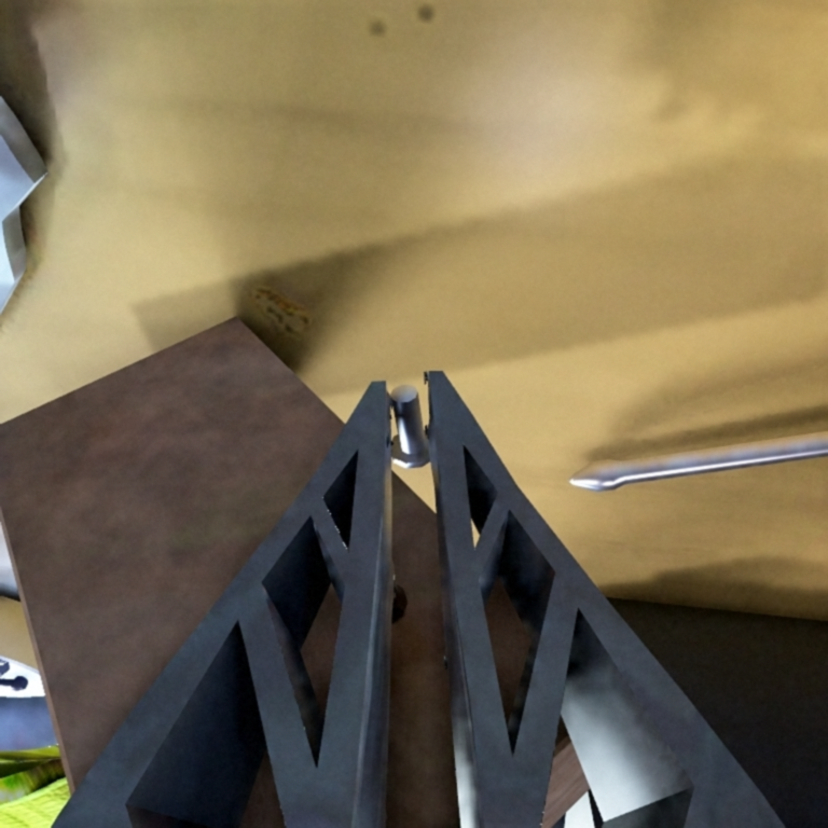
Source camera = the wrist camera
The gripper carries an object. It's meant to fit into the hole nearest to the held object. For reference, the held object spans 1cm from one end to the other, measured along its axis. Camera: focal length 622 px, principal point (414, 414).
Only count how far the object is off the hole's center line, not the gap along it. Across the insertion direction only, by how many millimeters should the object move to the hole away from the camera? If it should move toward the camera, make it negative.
-7 mm

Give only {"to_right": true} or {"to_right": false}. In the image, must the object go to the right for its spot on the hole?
{"to_right": false}

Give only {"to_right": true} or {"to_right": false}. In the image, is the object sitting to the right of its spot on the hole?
{"to_right": true}
